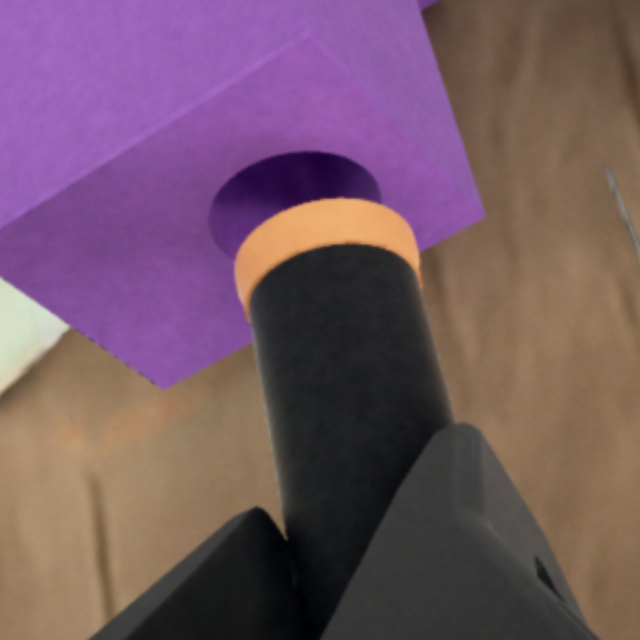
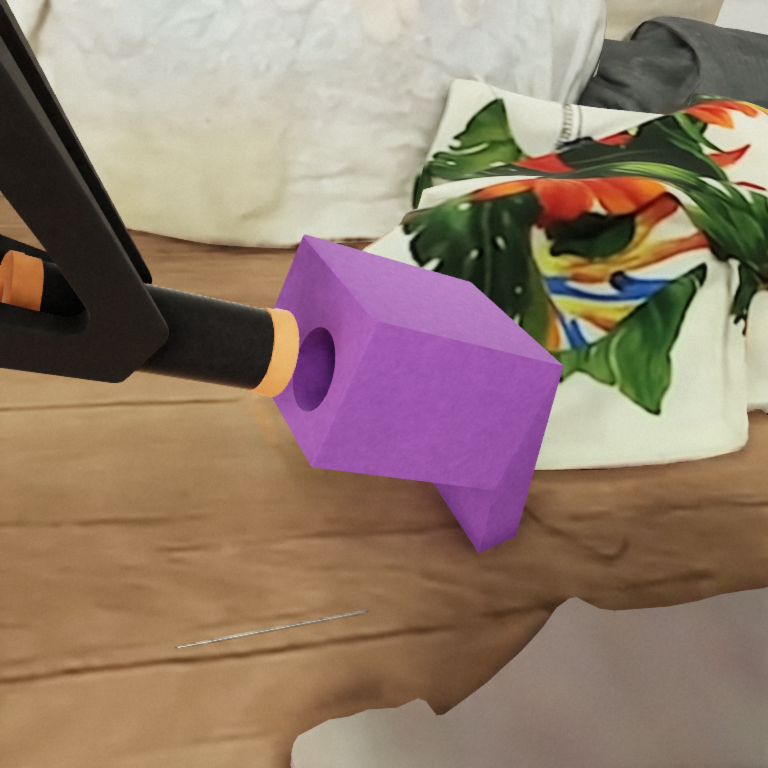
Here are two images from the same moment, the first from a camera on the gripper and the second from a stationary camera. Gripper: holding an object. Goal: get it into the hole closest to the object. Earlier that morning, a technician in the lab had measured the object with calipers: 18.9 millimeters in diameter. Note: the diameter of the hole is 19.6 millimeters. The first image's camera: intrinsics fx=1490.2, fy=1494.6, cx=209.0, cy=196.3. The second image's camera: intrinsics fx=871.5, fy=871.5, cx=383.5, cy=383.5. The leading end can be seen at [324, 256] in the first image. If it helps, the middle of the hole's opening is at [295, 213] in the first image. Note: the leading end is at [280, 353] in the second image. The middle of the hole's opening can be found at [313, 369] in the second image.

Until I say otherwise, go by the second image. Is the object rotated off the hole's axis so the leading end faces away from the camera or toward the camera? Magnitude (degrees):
toward, 1°
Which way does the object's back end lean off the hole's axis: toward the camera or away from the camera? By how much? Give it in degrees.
away, 1°
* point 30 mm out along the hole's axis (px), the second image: [189, 344]
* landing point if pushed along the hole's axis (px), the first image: [307, 176]
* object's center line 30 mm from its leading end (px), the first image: [379, 509]
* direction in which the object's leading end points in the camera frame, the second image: [0.84, 0.15, 0.53]
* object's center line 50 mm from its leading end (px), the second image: [38, 308]
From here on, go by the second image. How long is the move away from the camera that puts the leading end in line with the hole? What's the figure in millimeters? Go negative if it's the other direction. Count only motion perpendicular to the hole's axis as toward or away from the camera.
6
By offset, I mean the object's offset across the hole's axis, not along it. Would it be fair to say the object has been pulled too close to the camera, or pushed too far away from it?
pulled
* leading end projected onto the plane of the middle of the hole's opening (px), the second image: [326, 363]
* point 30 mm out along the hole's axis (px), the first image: [340, 437]
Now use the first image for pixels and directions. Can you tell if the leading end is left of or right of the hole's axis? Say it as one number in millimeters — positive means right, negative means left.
2
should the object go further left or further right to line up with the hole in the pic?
further left
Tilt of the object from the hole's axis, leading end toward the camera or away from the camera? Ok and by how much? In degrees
toward, 1°
